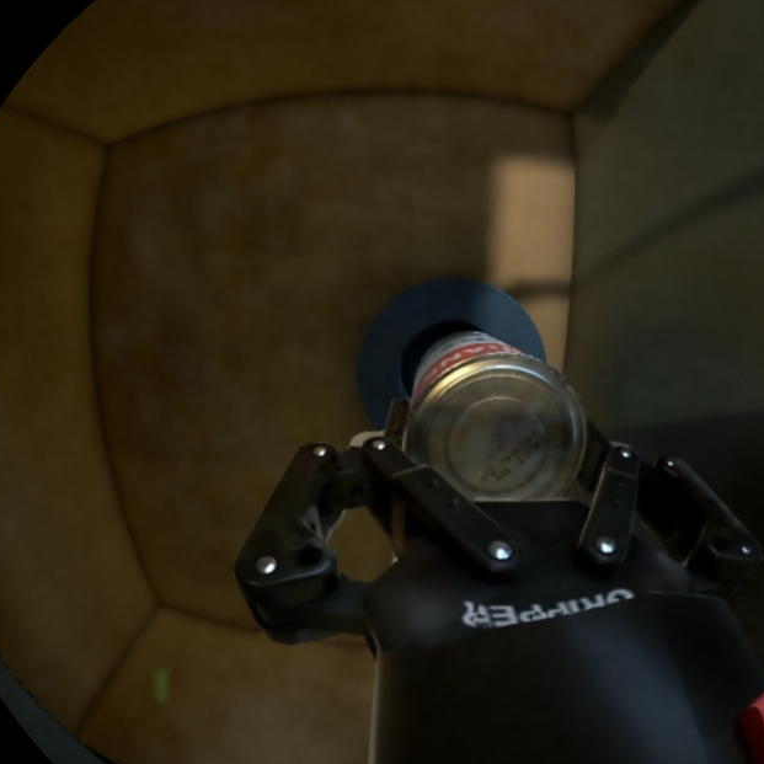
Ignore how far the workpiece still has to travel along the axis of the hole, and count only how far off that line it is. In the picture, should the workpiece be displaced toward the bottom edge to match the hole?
No
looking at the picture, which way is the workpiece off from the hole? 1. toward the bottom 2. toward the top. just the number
1
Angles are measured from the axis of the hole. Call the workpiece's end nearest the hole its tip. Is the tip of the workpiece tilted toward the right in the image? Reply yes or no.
yes
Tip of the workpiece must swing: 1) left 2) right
1
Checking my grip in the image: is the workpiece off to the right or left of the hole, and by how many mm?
Right, 10.1 mm
